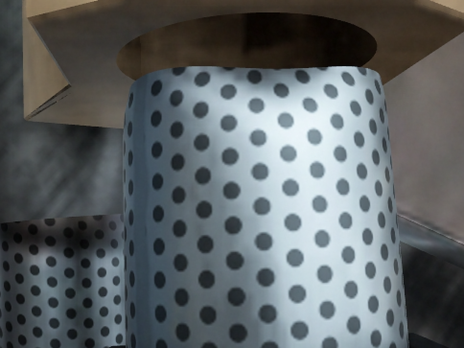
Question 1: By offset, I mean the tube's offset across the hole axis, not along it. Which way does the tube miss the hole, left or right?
right
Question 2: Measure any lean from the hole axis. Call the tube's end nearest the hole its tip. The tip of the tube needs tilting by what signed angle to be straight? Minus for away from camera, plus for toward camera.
+2°
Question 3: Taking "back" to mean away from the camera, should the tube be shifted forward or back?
back
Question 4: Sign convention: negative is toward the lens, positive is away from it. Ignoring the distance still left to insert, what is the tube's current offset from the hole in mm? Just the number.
-6.8
